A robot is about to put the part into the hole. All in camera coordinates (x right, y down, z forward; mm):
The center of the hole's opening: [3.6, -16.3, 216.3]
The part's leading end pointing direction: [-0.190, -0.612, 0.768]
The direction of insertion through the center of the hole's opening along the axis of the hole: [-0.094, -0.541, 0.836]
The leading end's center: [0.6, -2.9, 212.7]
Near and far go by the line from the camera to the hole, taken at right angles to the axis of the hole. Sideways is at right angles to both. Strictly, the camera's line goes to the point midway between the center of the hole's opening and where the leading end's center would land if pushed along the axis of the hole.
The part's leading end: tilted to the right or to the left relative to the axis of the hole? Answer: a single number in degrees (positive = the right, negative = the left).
-5
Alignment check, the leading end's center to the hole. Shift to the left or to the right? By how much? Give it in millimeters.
Right, 5.5 mm
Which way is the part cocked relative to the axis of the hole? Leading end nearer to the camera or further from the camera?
Nearer
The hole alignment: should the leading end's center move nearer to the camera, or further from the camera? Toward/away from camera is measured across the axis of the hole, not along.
Nearer
